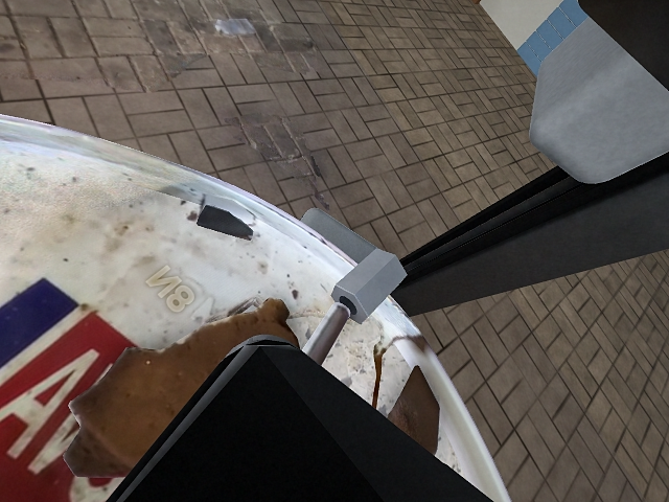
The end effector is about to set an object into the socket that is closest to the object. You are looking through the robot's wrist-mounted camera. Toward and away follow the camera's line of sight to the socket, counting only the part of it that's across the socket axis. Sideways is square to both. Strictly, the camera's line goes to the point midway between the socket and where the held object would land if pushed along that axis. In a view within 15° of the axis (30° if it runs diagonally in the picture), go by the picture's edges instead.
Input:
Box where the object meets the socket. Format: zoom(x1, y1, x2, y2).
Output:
zoom(280, 270, 390, 380)
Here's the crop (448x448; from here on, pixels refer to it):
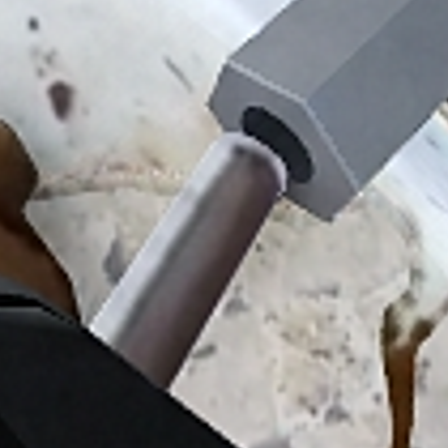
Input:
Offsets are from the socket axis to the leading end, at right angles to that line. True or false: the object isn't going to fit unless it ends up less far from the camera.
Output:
True
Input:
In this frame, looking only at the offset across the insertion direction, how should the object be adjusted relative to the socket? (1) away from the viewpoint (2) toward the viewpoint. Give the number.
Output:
2
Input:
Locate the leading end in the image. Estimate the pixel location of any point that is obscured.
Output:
x=254, y=156
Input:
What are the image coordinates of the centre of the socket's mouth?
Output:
x=276, y=145
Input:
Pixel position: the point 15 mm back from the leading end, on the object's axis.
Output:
x=178, y=278
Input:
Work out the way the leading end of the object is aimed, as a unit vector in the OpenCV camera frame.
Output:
[0.51, -0.69, 0.52]
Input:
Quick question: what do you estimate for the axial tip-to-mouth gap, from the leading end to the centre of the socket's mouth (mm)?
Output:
1.5
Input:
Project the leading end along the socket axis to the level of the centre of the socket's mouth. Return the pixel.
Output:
x=263, y=147
